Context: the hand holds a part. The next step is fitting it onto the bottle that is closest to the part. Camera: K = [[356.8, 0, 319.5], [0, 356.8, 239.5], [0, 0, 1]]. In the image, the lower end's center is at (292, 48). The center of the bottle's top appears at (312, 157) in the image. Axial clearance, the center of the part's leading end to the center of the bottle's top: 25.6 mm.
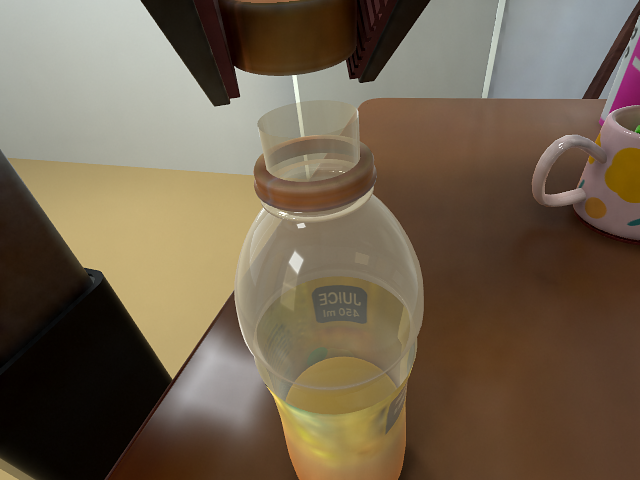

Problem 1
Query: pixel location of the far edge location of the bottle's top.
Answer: (309, 134)
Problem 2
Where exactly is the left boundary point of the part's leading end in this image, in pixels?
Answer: (227, 54)
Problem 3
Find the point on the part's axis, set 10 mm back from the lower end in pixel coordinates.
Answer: (287, 2)
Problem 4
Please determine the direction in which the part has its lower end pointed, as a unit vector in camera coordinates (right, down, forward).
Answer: [0.06, 0.67, 0.74]
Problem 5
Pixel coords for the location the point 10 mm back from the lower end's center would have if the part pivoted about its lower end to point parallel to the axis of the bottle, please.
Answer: (285, 1)
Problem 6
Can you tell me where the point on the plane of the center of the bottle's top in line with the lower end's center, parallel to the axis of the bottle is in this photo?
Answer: (304, 144)
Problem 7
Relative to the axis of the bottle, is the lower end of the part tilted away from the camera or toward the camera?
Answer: away
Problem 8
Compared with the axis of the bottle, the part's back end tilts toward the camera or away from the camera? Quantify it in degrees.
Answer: toward, 9°
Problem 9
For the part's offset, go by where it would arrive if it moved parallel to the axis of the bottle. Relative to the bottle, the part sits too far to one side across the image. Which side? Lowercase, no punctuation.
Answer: left
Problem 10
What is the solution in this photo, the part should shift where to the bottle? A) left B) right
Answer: B
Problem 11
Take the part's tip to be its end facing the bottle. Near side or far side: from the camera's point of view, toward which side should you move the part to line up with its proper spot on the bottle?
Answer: Near side
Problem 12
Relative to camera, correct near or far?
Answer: Near
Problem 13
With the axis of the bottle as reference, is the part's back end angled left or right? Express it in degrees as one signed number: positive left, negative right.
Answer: -1
